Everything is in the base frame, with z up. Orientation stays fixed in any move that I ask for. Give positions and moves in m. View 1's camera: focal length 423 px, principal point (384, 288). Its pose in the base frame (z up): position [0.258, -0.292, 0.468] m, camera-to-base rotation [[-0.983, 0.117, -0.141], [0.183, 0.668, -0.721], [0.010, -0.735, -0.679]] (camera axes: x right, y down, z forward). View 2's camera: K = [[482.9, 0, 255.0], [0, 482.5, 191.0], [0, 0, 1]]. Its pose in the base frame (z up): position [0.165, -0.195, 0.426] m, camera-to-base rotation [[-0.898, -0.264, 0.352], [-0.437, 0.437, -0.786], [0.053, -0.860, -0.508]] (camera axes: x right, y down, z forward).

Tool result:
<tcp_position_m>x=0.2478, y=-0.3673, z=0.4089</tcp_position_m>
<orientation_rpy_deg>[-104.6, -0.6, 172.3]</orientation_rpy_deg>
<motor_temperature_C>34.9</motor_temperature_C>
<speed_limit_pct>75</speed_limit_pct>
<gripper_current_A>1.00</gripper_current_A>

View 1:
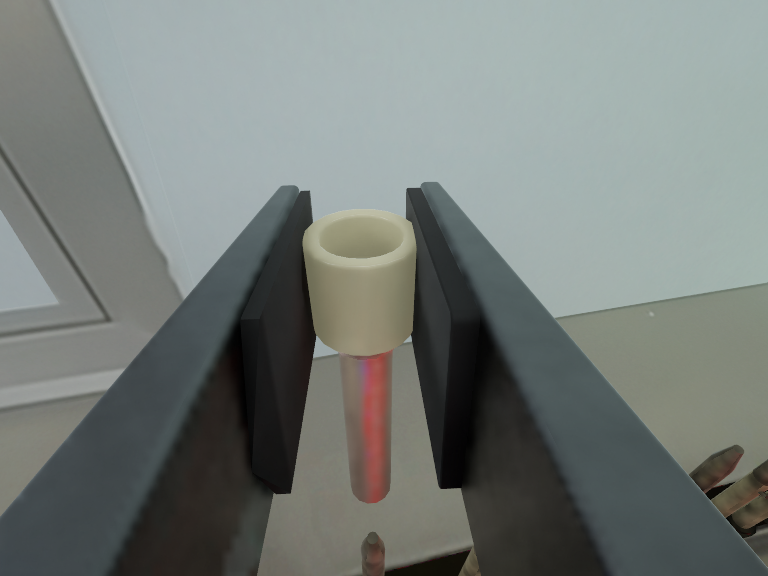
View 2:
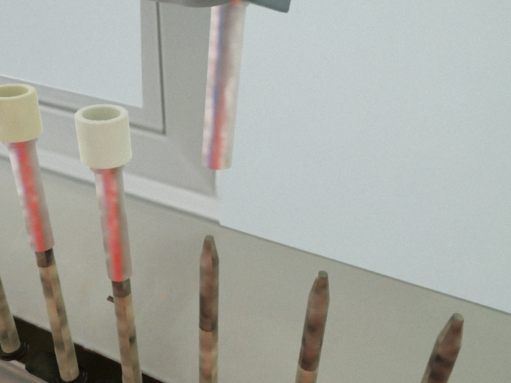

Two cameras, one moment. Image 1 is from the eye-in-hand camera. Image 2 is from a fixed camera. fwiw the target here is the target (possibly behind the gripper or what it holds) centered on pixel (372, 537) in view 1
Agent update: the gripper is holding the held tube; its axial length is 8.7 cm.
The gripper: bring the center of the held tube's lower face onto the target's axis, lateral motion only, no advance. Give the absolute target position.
x=0.2483, y=-0.3627, z=0.4089

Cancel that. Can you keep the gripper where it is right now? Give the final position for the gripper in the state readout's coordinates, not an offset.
x=0.2478, y=-0.3673, z=0.4089

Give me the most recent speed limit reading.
75%
